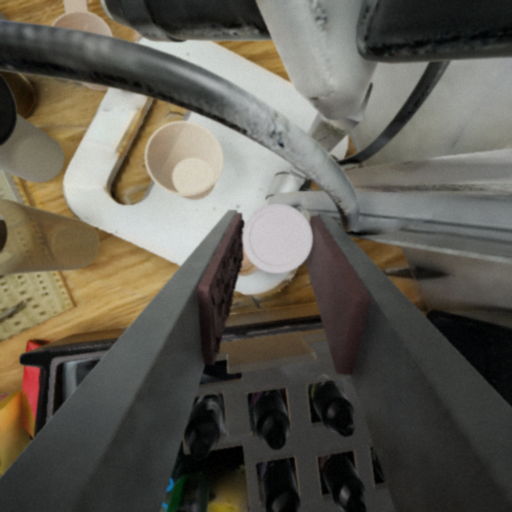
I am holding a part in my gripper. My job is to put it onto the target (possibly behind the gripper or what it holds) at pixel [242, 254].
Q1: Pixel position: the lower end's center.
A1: (276, 240)

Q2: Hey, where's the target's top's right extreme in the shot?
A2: (264, 254)

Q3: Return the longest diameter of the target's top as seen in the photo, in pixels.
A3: 45 px

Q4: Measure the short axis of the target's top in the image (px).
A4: 44 px

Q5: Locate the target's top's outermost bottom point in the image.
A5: (242, 276)

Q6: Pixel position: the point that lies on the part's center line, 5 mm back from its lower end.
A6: (277, 238)

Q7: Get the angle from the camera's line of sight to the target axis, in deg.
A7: 3 degrees

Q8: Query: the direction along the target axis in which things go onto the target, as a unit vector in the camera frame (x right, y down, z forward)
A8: [-0.09, 0.03, 1.00]

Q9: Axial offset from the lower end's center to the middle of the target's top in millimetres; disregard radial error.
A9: Can't tell exactly when looking along the axis: roughly 27 to 40 mm. A side view would settle it.

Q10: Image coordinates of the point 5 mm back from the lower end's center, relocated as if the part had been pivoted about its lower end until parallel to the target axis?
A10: (279, 239)

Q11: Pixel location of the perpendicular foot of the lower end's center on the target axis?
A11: (245, 250)

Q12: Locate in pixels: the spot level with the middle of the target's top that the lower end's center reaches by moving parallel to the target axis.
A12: (264, 246)

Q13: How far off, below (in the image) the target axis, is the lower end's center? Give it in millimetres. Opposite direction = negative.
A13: -3.7

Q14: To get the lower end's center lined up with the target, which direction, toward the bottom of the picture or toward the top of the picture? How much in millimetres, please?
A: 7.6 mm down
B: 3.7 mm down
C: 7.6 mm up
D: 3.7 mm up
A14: B

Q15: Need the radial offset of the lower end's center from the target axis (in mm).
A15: 11.6 mm
